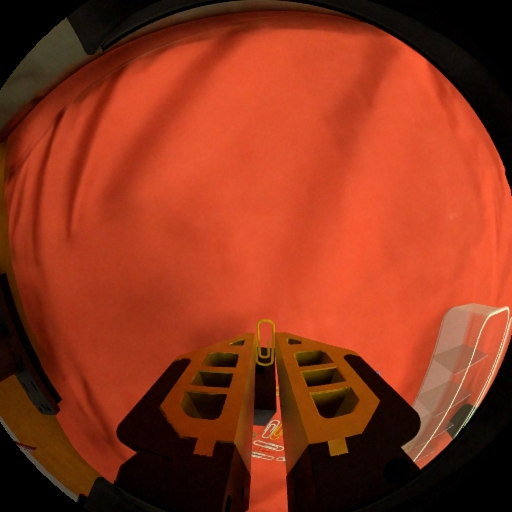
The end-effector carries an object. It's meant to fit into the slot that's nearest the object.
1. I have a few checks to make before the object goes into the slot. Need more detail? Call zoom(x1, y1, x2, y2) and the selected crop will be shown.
zoom(200, 320, 300, 420)
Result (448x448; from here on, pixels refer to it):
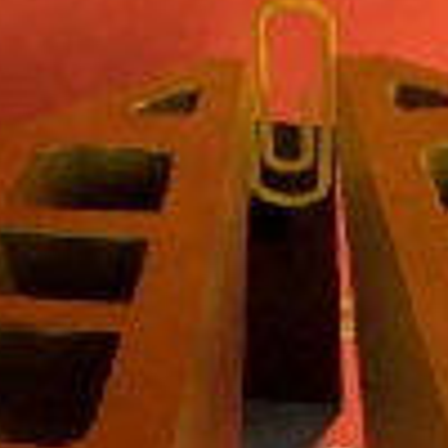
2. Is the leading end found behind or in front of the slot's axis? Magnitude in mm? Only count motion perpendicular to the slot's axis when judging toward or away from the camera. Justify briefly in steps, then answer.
Leading end at (290, 203), slot at (230, 217)
Gap along the axis ≈ 3.6 mm
Pushed straight in, it lands at (284, 218)
Its miss has a component of 15.1 px away from the viewer
Scale that way ≈ 6.88 px/mm
Offset = 15.1 / 6.88 = 2.2 mm
=> 2.2 mm behind
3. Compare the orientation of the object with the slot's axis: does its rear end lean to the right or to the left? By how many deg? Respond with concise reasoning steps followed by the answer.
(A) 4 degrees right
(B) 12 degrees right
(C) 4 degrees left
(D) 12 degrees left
Leading end at (290, 203)
30 mm back along its center line: (283, 33)
If it were straight, that would be at (350, 36)
The difference has a component of 64.8 px to the left
At about 10.64 px/mm, that's 64.8 / 10.64 = 6.1 mm
Its rear end leans asin(6.1 / 30) = 12° that way, so its leading end points to the right
=> D
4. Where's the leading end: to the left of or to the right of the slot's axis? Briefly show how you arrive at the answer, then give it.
Leading end at (290, 203), slot at (230, 217)
Gap along the axis ≈ 3.6 mm
Pushed straight in, it lands at (284, 218)
Its miss has a component of 50.8 px to the right
Scale that way ≈ 8.48 px/mm
Offset = 50.8 / 8.48 = 6.0 mm
=> Right
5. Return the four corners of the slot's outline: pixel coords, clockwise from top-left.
(172, 188), (291, 202), (290, 246), (167, 232)
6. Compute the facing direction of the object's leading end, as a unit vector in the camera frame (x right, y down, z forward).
[0.05, 0.88, 0.47]
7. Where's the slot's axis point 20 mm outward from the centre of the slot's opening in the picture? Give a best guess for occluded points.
(259, 120)
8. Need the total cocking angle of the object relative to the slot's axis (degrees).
12
